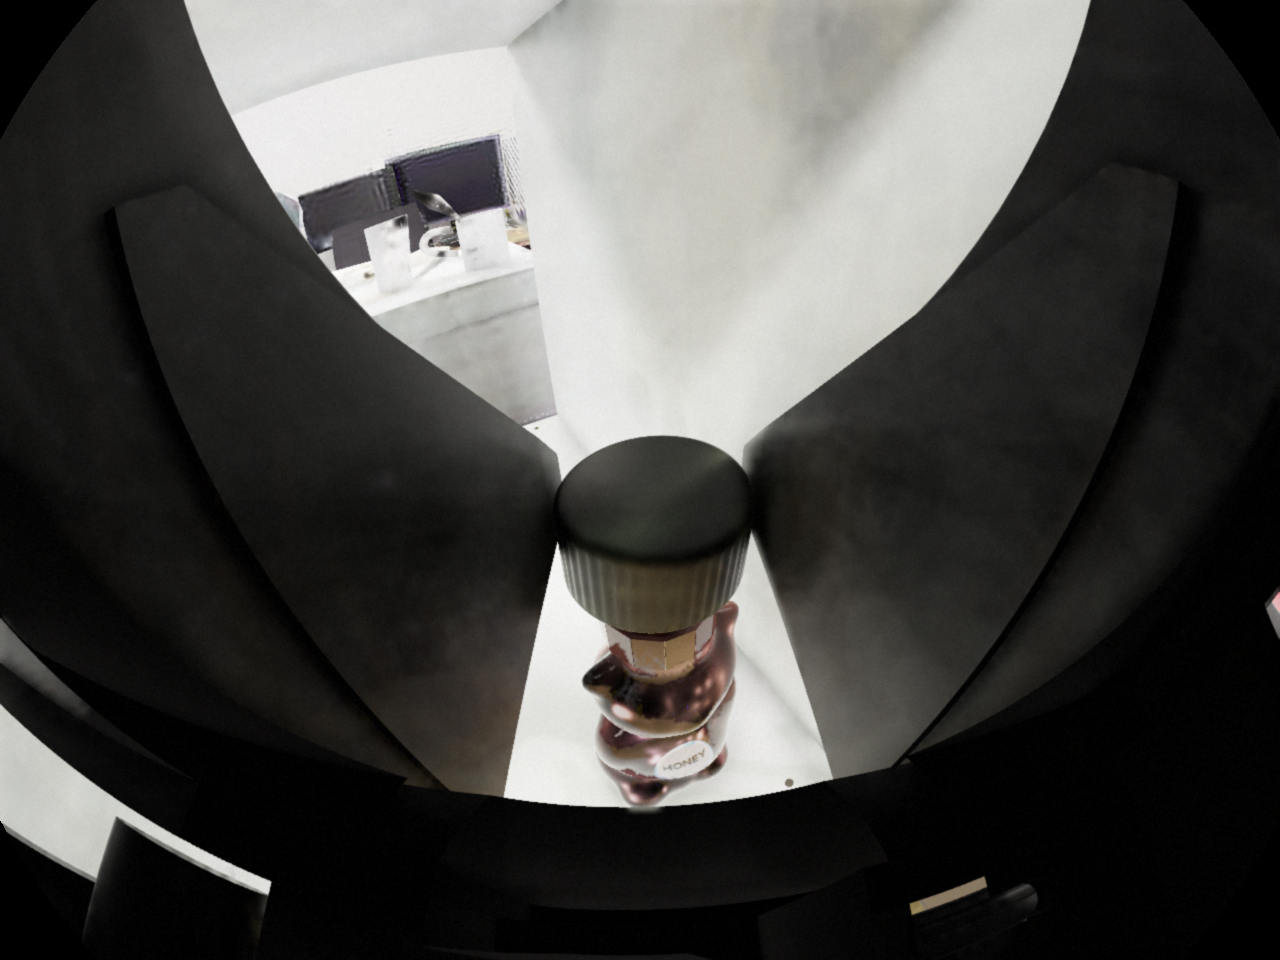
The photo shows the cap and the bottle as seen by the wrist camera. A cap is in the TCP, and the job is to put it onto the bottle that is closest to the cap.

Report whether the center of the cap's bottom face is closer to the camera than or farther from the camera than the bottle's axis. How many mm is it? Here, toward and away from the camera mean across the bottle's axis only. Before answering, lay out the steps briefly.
Leading end at [654, 557], bottle at [655, 590]
Gap along the axis ≈ 30.8 mm
Pushed straight on, it lands at [658, 636]
Its miss has a component of 45.7 px closer to the camera
Scale that way ≈ 3.04 px/mm
Offset = 45.7 / 3.04 = 15.0 mm
So: closer, 15.0 mm
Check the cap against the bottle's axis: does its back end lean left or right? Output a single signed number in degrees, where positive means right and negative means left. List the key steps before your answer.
Leading end at [654, 557]
20 mm back along its center line: [652, 486]
If it were straight, that would be at [649, 484]
The difference has a component of 2.3 px right
At about 5.47 px/mm, that's 2.3 / 5.47 = 0.4 mm
Its back end leans asin(0.4 / 20) = 1° that way, so its leading end points left
So: 1
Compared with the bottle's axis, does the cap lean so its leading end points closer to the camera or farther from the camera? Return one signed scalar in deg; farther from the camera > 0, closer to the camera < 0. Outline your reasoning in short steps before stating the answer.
If it were straight, the cap would be seen about 42° from end-on
It's seen about 40° from end-on
Its back end leans 42 - 40 = 2° closer to the camera, so its leading end points farther from the camera
So: 2
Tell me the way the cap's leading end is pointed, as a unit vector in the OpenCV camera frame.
[0.03, 0.76, 0.65]
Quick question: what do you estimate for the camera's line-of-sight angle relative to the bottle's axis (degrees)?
38°
